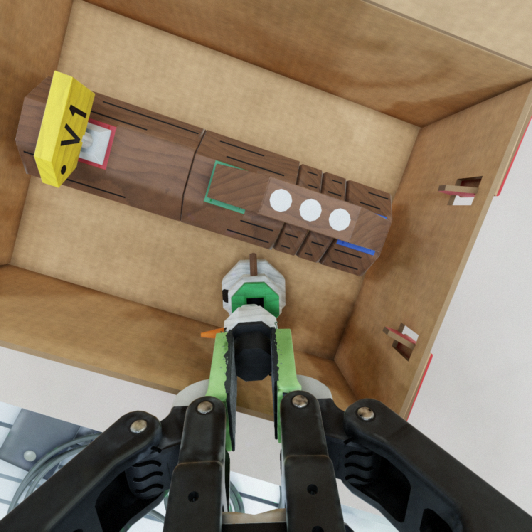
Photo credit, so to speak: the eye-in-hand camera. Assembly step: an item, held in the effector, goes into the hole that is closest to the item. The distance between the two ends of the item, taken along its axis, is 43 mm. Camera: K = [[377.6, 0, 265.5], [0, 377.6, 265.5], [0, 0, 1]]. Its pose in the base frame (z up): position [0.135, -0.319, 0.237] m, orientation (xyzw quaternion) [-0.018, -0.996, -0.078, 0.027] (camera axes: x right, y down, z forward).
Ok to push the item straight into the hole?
Not yet. Tilt the item's rear end 17.0° closer to the camera, pivoting on its leading end. Shift the item 3 mm right and 1 mm farther from the camera. Then guide it straight in.

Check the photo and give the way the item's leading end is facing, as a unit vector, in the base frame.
[0.01, -0.29, -0.96]

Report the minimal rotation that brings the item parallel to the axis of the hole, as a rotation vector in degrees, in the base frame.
[17, 0, 0]

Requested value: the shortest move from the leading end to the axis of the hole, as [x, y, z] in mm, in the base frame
[-3.1, 0.6, 0.0]

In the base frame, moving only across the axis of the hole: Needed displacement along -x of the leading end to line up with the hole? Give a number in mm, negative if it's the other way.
3

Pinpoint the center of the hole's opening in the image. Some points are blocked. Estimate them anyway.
[255, 306]

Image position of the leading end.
[249, 308]

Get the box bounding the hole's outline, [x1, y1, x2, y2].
[245, 296, 265, 316]

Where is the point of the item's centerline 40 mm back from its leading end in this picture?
[252, 360]

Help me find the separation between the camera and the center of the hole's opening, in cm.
19.9 cm

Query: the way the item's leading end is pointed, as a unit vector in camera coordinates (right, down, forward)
[-0.07, -0.44, 0.90]

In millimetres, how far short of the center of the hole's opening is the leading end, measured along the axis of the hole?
5 mm

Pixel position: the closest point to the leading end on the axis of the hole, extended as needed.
[255, 309]

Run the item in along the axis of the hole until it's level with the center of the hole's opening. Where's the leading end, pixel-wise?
[249, 306]
